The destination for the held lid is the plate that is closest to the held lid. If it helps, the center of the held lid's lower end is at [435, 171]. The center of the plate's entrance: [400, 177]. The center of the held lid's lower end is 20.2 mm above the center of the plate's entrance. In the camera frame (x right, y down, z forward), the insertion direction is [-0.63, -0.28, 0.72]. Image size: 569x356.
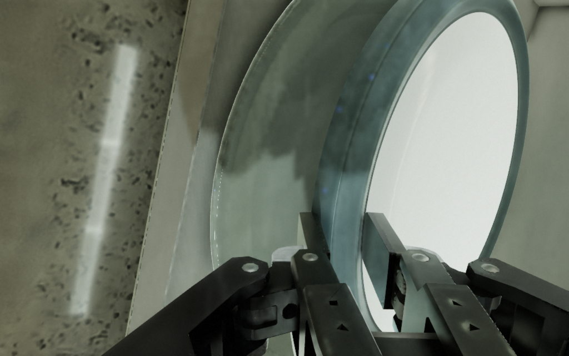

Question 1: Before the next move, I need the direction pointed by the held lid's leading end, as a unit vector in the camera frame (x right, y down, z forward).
[-0.70, -0.23, 0.68]
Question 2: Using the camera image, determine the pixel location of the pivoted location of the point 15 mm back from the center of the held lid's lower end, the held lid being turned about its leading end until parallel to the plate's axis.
[459, 179]
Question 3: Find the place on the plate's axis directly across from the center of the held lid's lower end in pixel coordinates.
[429, 186]
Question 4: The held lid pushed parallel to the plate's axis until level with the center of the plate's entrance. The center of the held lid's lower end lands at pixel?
[406, 163]
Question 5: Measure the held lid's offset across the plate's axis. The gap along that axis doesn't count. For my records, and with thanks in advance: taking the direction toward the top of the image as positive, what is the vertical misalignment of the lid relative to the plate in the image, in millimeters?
+10 mm
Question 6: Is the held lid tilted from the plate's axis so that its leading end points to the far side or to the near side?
Near side
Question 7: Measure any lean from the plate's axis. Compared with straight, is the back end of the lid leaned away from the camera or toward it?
Away from the camera
